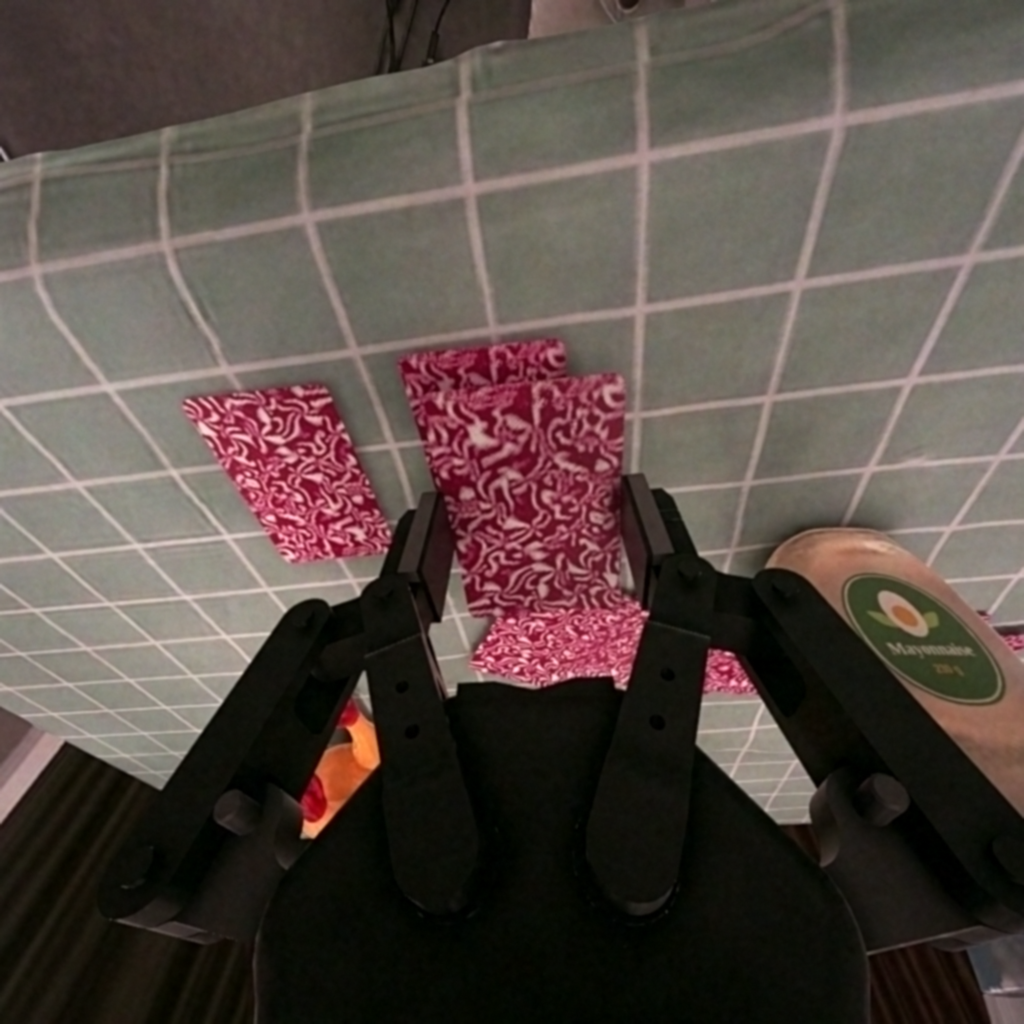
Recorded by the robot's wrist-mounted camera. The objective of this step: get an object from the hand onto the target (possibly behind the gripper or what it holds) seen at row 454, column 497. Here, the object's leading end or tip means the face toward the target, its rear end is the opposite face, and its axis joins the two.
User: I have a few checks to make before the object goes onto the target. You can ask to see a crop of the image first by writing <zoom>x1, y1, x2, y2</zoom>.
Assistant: <zoom>320, 170, 790, 640</zoom>
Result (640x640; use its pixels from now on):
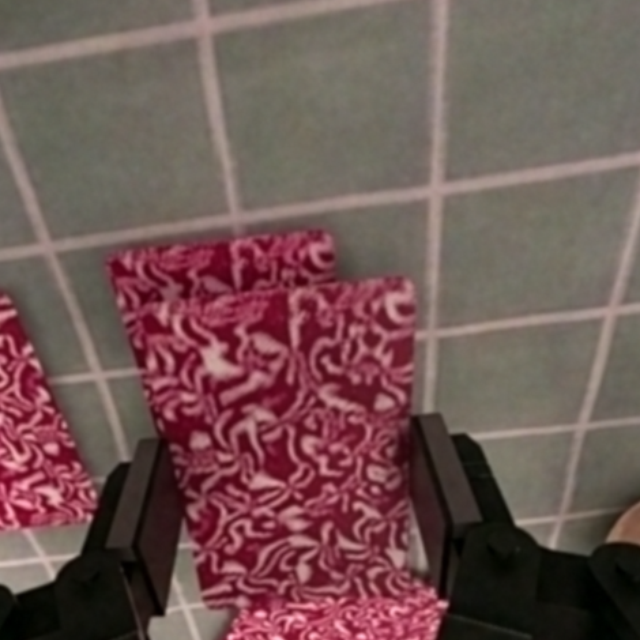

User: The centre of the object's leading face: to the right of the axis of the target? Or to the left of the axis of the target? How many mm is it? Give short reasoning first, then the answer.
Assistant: Leading end at (290, 465), target at (241, 387)
Gap along the axis ≈ 36.4 mm
Pushed straight on, it lands at (288, 382)
Its miss has a component of 46.9 px to the right
Scale that way ≈ 3.48 px/mm
Offset = 46.9 / 3.48 = 13.5 mm
Final answer: right, 13.5 mm

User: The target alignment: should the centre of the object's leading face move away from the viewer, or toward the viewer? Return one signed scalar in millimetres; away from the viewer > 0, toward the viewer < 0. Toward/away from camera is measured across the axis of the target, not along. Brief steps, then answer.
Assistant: Leading end at (290, 465), target at (241, 387)
Gap along the axis ≈ 36.4 mm
Pushed straight on, it lands at (288, 382)
Its miss has a component of 6.1 px toward the viewer
Scale that way ≈ 2.95 px/mm
Offset = 6.1 / 2.95 = 2.1 mm
Final answer: 2.1

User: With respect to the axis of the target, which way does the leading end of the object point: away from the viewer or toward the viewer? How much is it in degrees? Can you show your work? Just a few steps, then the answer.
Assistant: If it were straight, the object would be seen about 41° from end-on
It's seen about 33° from end-on
Its rear end leans 41 - 33 = 8° toward the viewer, so its leading end points away from the viewer
Final answer: away, 8°

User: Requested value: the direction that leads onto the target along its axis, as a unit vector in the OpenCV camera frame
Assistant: [0.02, -0.65, 0.76]

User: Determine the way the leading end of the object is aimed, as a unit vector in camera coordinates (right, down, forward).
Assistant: [0.01, -0.54, 0.84]
